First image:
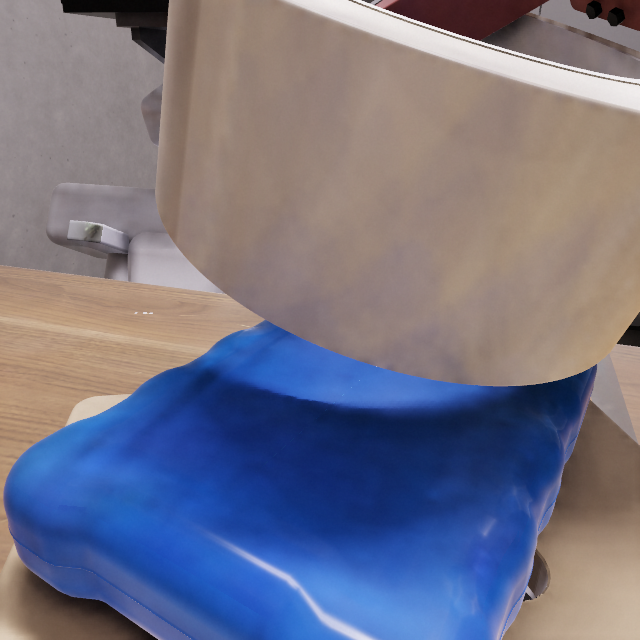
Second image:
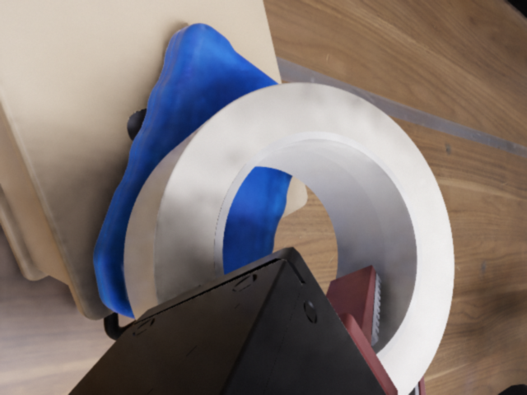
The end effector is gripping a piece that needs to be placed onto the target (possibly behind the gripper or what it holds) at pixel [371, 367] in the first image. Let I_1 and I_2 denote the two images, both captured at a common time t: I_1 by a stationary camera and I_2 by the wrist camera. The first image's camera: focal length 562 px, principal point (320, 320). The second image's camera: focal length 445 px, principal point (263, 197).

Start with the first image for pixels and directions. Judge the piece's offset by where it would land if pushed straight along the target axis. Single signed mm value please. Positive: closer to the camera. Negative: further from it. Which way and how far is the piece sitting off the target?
-29
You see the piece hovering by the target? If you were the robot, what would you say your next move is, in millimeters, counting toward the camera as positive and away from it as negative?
+29 mm
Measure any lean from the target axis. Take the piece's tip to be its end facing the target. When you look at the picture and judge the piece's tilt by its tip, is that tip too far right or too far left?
The tip is too far left.
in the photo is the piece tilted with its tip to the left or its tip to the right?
left
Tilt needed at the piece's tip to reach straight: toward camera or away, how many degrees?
Toward, 11°
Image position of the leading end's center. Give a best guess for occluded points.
(396, 222)
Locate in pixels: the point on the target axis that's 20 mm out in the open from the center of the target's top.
(376, 286)
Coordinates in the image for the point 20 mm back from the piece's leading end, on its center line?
(423, 147)
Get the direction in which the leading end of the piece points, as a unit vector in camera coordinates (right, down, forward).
[-0.24, 0.78, 0.59]
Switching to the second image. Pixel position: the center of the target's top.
(228, 187)
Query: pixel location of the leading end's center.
(263, 256)
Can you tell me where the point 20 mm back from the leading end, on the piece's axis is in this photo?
(286, 256)
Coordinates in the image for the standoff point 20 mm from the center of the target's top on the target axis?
(256, 188)
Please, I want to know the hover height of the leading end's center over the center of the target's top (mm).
27
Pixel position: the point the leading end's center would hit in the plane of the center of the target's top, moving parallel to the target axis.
(225, 249)
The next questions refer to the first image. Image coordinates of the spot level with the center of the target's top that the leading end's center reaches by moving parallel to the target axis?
(389, 317)
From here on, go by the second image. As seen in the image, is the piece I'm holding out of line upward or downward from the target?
downward
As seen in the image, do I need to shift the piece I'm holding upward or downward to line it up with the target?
upward
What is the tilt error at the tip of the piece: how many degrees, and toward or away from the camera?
16° away from the camera
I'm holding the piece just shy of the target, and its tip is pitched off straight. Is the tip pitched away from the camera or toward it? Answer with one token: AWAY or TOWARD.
AWAY
